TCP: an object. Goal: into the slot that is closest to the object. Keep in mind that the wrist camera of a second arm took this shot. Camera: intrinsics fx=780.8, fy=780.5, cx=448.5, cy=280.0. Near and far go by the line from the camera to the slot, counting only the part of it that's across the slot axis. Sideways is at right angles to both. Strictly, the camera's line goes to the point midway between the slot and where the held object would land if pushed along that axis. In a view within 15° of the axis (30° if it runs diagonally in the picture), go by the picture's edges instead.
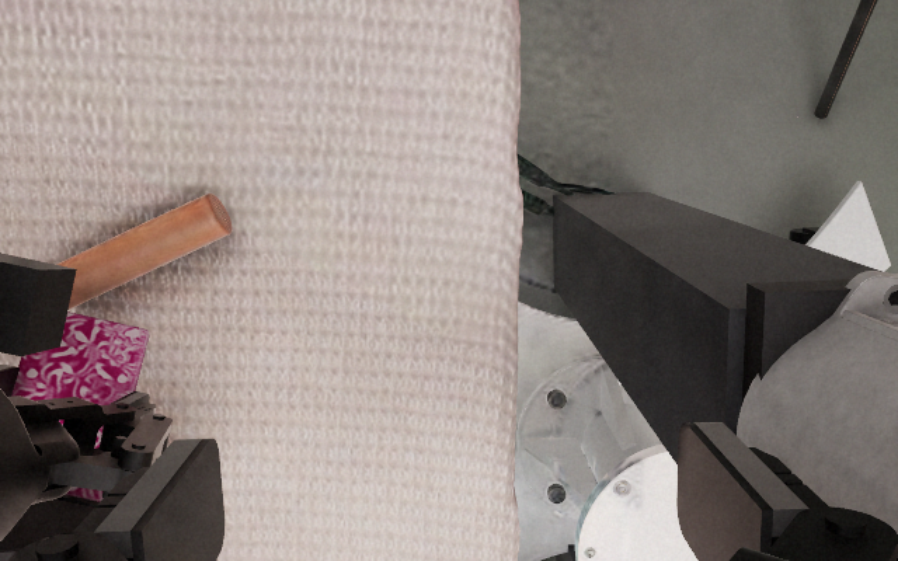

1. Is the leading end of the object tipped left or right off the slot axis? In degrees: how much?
left, 6°

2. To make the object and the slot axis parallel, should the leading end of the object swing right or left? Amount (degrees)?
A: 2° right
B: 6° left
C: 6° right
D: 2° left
C

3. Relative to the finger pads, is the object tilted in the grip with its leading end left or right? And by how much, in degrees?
right, 1°
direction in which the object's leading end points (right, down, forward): [-0.19, 0.97, -0.16]
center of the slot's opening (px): x=46, y=495
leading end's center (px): x=47, y=492
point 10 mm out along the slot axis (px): x=49, y=476
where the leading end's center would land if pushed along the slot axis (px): x=46, y=496

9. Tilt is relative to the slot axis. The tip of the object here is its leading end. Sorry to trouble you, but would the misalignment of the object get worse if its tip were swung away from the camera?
No
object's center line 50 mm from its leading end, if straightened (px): x=63, y=397
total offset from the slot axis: 1 mm
